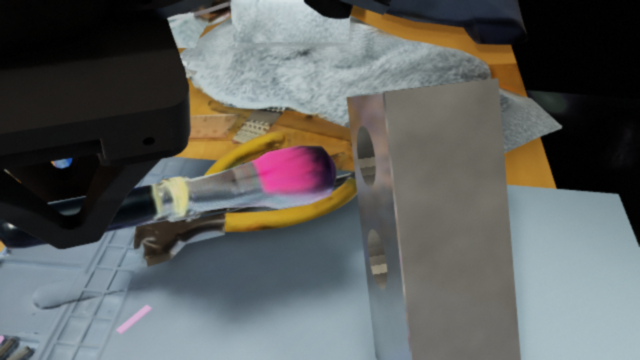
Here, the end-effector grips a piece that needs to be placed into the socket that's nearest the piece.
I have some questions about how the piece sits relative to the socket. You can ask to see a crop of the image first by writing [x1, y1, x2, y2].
[170, 10, 510, 350]
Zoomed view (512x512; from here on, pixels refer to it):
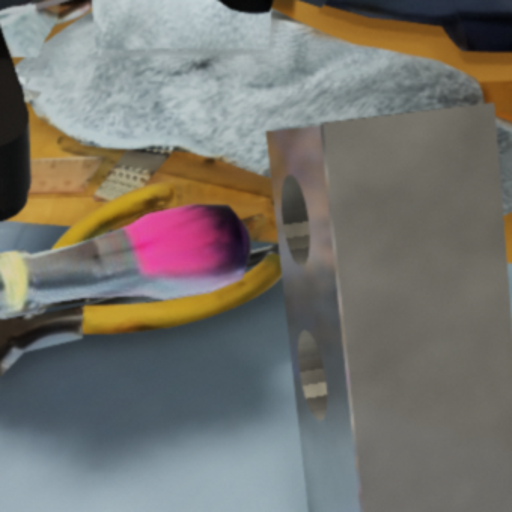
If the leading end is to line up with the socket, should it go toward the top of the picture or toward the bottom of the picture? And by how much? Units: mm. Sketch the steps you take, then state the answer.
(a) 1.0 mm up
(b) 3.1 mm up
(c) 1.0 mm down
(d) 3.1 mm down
Leading end at [246, 239], socket at [295, 221]
Gap along the axis ≈ 12.7 mm
Pushed straight in, it lands at [293, 233]
Its miss has a component of 11.8 px toward the bottom of the picture
Scale that way ≈ 3.84 px/mm
Offset = 11.8 / 3.84 = 3.1 mm
So: b
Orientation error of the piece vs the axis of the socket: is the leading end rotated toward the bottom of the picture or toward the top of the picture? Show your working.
Leading end at [246, 239]
50 mm back along its center line: [54, 276]
If it were straight, that would be at [52, 267]
The difference has a component of 8.5 px toward the bottom of the picture
At about 4.03 px/mm, that's 8.5 / 4.03 = 2.1 mm
Its tail end leans asin(2.1 / 50) = 2° that way, so its leading end points toward the top of the picture
So: up
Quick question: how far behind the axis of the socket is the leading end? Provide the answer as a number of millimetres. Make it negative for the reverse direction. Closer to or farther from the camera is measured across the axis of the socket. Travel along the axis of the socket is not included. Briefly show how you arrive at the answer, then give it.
Leading end at [246, 239], socket at [295, 221]
Gap along the axis ≈ 12.7 mm
Pushed straight in, it lands at [293, 233]
Its miss has a component of 3.6 px away from the viewer
Scale that way ≈ 1.05 px/mm
Offset = 3.6 / 1.05 = 3.4 mm
So: 3.4
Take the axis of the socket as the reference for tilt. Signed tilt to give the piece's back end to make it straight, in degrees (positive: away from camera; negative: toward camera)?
+3°
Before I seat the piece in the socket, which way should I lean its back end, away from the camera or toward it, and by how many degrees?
Away from the camera, by 3 degrees.
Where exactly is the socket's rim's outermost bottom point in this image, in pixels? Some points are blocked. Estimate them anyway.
[301, 267]
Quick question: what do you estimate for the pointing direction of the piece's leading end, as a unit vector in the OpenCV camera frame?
[0.95, -0.18, 0.25]
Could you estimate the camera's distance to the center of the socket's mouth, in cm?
24.7 cm
